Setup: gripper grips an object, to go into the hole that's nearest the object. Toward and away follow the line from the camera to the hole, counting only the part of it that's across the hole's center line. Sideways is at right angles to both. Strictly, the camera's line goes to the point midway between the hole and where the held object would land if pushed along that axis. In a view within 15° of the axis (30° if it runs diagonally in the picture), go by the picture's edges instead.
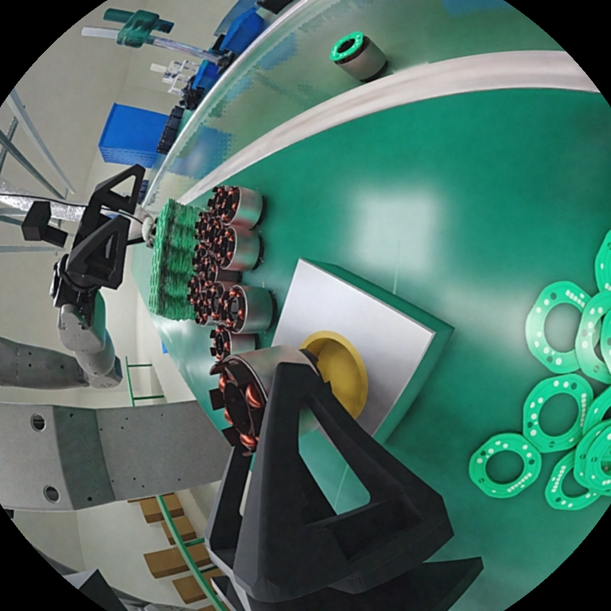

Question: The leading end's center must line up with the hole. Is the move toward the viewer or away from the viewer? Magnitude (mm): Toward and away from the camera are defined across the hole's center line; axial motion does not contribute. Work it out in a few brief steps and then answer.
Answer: Leading end at (301, 386), hole at (326, 379)
Gap along the axis ≈ 21.1 mm
Pushed straight in, it lands at (330, 379)
Its miss has a component of 4.0 px toward the viewer
Scale that way ≈ 1.28 px/mm
Offset = 4.0 / 1.28 = 3.1 mm
Answer: Away, 3.1 mm
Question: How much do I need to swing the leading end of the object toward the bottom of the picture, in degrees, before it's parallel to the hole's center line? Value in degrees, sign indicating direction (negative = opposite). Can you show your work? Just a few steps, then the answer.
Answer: Leading end at (301, 386)
30 mm back along its center line: (250, 403)
If it were straight, that would be at (249, 397)
The difference has a component of 6.7 px toward the bottom of the picture
At about 2.29 px/mm, that's 6.7 / 2.29 = 2.9 mm
Its tail end leans asin(2.9 / 30) = 6° that way, so its leading end points toward the top of the picture
Answer: 6
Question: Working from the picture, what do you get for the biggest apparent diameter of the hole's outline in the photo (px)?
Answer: 84 px
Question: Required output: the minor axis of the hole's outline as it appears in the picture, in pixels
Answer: 61 px
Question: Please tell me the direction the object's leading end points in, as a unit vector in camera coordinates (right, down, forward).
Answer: [0.73, -0.07, 0.68]
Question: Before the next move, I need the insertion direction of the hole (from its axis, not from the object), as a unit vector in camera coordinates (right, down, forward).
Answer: [0.74, 0.03, 0.67]
